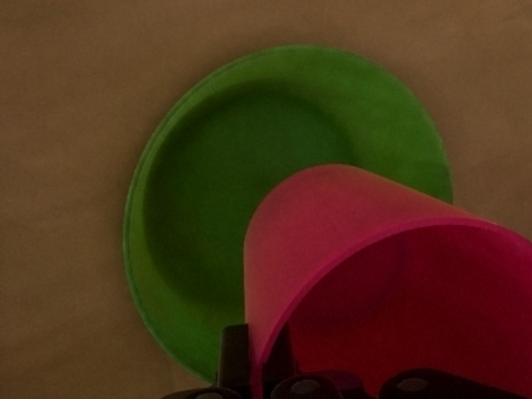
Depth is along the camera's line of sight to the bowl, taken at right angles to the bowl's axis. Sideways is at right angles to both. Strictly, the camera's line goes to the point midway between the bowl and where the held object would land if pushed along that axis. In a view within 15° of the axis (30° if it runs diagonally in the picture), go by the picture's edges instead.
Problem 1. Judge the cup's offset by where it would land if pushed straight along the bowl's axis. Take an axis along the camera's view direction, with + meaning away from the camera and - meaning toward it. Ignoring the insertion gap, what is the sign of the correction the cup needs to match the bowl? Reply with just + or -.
-
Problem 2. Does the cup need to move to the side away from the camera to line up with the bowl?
No
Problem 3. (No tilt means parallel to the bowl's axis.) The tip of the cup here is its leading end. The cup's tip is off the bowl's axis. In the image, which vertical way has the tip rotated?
Up
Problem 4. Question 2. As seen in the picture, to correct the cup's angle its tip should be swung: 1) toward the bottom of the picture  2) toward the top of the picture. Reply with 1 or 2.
1
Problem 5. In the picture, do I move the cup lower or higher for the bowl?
Move it higher in the picture.
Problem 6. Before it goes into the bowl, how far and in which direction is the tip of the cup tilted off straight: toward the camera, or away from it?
4° away from the camera
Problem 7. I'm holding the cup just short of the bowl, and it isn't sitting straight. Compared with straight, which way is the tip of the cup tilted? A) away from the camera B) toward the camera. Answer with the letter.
A
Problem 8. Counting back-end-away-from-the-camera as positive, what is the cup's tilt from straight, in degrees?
-4 degrees
